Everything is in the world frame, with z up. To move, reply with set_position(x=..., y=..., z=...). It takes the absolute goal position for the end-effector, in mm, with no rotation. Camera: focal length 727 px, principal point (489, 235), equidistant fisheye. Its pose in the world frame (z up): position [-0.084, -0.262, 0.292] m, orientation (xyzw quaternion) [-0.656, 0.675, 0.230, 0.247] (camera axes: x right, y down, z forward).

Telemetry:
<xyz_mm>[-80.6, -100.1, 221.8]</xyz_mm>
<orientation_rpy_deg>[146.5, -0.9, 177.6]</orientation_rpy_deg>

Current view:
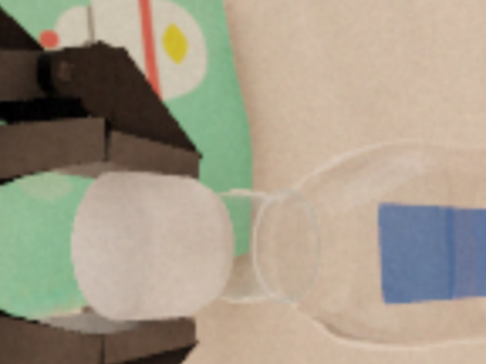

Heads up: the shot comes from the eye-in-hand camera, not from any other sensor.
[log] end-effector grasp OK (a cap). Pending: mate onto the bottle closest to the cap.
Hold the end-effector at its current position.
set_position(x=-80.6, y=-100.1, z=221.8)
